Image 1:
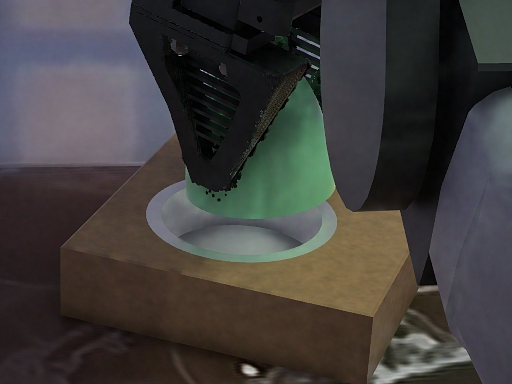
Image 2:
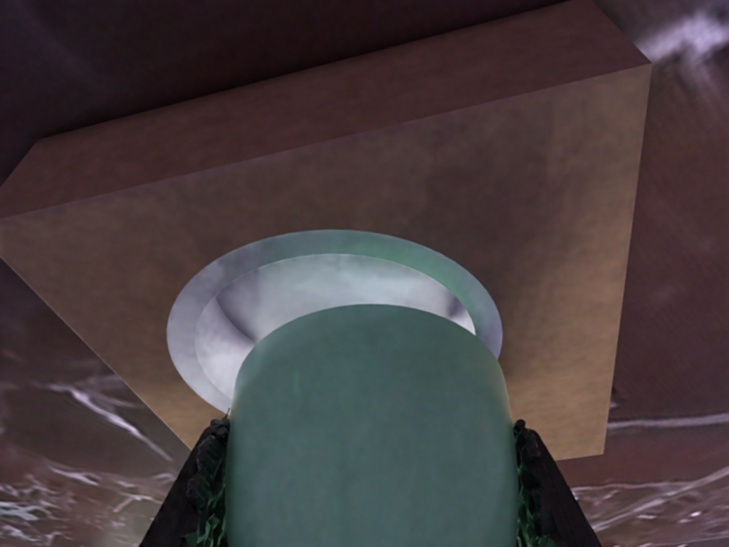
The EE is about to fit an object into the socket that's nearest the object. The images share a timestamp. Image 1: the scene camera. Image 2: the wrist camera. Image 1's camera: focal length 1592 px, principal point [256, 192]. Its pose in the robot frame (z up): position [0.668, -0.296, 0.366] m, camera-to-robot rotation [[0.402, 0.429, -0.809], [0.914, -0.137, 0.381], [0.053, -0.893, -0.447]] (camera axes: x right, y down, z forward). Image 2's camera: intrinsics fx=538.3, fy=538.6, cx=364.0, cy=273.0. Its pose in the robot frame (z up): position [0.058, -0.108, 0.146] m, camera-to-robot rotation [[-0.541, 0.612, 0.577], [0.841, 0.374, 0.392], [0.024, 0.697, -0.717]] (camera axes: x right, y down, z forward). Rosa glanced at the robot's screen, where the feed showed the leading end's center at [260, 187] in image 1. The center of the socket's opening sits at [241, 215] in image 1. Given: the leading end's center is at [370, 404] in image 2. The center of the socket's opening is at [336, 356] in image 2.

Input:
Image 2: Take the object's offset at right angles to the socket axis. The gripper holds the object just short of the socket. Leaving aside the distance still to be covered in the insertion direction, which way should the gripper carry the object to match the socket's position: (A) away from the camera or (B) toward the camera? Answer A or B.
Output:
B
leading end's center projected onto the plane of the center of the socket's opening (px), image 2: [368, 364]
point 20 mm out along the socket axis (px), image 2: [335, 433]
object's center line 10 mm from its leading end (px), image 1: [259, 164]
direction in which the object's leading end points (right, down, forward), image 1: [0.05, 0.91, 0.41]

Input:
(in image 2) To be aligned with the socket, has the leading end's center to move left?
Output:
yes
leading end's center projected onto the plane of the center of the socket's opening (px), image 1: [259, 211]

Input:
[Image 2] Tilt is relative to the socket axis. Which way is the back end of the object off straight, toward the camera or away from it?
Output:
Toward the camera, by 6.5°.

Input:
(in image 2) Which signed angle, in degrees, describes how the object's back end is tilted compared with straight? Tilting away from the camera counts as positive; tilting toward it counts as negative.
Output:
-6.5°
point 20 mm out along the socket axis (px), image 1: [244, 171]

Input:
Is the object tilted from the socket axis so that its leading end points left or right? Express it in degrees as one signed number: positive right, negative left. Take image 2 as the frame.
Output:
1.3
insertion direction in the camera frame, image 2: [-0.02, -0.70, 0.72]
